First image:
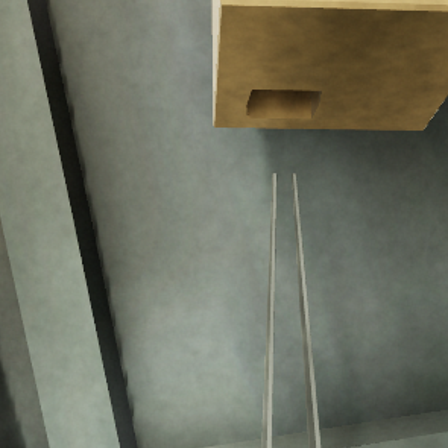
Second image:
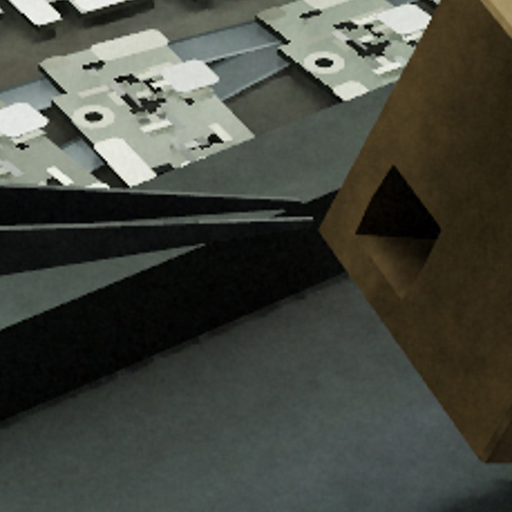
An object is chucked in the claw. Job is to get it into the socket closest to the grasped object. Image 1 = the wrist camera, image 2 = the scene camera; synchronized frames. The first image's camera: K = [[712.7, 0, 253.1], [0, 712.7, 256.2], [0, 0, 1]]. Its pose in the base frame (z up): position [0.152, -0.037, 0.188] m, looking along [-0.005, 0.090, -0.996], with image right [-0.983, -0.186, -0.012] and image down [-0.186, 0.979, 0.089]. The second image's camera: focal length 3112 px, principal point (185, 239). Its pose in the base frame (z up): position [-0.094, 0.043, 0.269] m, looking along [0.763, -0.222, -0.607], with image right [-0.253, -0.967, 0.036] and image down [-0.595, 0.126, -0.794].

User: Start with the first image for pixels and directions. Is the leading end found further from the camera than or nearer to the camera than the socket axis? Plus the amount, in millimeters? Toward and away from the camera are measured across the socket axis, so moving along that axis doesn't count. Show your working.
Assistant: The first image: leading end at (284, 174), socket at (283, 104)
The second image: leading end at (306, 212), socket at (397, 231)
Let g be the gap along the axis, d the offset away from the first image's camera, and s the offset to the right in the first image
s ≈ -0.2 mm
In the first image it looks 10.5 mm out along the axis: 0.89 g + 0.46 d = 10.5
In the second image it looks -1.4 mm across the axis (down is positive): 0.87 d + 0.49 s = -1.4
Solving: g = 12.6 mm, d = -1.5 mm
Final answer: nearer, 1.5 mm
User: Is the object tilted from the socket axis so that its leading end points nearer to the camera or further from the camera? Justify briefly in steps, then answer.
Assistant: If it were straight, the object would be seen about 68° from end-on
It's seen about 75° from end-on
Its tail end leans 75 - 68 = 7° further from the camera, so its leading end points nearer to the camera
Final answer: nearer
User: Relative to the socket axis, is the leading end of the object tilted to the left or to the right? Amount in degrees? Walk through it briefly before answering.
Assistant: Leading end at (284, 174)
30 mm back along its center line: (288, 370)
If it were straight, that would be at (291, 368)
The difference has a component of 3.1 px to the left
At about 6.85 px/mm, that's 3.1 / 6.85 = 0.5 mm
Its tail end leans asin(0.5 / 30) = 1° that way, so its leading end points to the right
Final answer: right, 1°
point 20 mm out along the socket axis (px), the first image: (287, 222)
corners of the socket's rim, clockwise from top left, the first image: (249, 89), (324, 90), (314, 119), (244, 117)
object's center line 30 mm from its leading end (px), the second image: (49, 225)
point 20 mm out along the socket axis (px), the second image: (244, 222)
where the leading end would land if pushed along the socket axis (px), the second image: (401, 218)
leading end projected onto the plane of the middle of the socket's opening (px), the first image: (281, 100)
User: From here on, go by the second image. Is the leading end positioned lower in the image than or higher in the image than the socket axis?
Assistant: higher
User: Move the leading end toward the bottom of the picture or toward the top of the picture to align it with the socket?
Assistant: down
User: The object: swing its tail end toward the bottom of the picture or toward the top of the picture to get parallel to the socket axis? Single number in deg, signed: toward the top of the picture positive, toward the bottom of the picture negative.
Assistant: 5
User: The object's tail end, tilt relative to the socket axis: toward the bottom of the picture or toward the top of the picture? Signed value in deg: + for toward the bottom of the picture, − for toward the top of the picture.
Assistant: 5
